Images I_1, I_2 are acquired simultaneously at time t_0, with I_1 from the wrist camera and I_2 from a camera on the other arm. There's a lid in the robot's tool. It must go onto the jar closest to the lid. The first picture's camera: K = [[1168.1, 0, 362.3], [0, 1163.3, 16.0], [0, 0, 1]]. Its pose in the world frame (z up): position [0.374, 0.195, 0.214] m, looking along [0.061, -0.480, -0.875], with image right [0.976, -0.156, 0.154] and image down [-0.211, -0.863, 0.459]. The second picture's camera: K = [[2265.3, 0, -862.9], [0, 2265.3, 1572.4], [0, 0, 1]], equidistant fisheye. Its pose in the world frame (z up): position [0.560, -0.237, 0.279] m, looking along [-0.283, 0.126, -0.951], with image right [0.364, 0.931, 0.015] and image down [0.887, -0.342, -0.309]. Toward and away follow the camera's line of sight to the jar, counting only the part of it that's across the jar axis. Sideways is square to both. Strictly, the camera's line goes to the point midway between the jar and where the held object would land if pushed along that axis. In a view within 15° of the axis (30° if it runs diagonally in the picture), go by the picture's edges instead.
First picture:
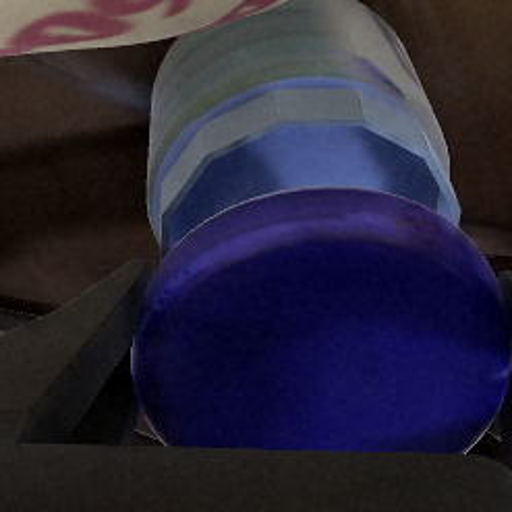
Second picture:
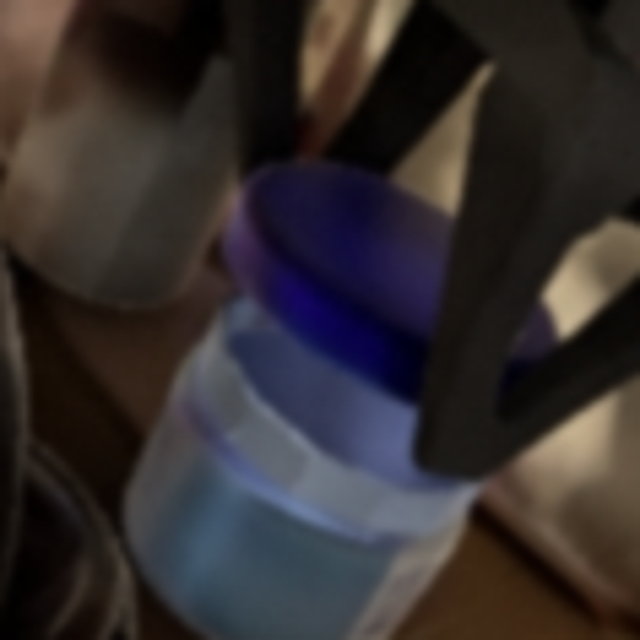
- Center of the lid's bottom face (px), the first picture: (325, 323)
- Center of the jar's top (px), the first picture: (311, 244)
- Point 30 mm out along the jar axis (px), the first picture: (334, 367)
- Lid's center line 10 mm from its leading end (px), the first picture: (326, 366)
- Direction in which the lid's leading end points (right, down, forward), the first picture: [-0.04, -0.44, 0.89]
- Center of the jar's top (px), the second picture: (359, 384)
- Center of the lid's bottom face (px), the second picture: (382, 318)
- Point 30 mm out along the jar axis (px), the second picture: (429, 260)
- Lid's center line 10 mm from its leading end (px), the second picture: (402, 272)
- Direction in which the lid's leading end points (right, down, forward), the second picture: [-0.01, 0.42, 0.91]
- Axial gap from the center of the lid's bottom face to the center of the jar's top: 16.3 mm
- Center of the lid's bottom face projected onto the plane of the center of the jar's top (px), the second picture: (344, 384)
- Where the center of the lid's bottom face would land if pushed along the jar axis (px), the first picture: (314, 260)

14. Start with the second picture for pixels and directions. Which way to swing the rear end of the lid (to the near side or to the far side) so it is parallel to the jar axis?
Near side

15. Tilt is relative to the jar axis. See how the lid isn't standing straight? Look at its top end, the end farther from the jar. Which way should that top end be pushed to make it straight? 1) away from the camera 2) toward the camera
2

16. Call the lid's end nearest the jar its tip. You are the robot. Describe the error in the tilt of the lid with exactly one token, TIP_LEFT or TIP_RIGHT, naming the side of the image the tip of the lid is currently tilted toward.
TIP_RIGHT

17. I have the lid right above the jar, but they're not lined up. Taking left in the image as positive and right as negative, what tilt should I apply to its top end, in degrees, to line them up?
-4°

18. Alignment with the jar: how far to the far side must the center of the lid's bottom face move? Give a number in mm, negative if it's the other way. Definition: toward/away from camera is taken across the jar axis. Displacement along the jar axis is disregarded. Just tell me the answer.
2.9

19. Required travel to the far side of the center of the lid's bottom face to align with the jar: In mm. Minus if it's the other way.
2.9

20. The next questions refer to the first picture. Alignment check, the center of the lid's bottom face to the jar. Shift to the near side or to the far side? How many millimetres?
Near side, 3.6 mm

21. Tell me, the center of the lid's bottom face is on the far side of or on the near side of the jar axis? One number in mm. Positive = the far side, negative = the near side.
3.6
